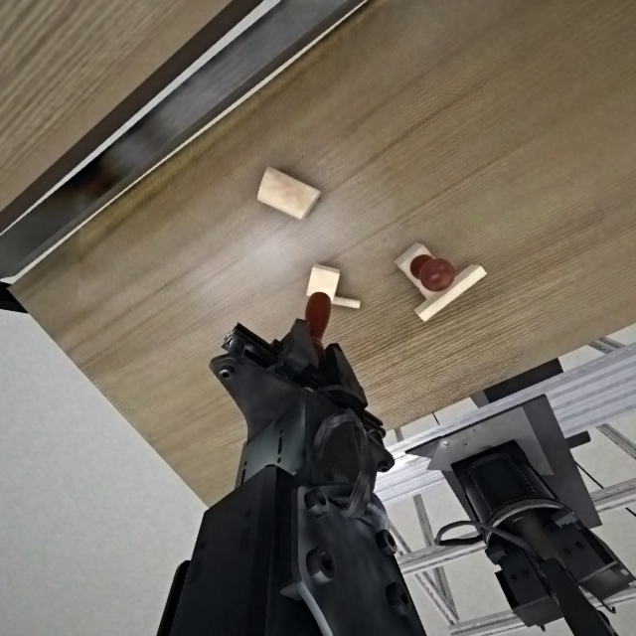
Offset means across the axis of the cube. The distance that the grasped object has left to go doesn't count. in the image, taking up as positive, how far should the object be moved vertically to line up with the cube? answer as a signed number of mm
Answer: -4.2 mm
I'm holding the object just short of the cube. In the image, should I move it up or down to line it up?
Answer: down
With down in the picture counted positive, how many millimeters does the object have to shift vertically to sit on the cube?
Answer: 4.2 mm
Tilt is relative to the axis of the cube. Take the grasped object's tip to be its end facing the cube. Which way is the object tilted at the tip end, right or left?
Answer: Right
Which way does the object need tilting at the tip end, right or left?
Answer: Left
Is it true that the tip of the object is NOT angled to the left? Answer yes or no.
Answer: yes
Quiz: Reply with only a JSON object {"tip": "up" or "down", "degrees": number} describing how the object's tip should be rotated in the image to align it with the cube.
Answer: {"tip": "down", "degrees": 15.2}
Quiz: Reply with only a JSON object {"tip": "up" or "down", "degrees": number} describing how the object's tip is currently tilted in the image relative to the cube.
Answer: {"tip": "up", "degrees": 15.2}
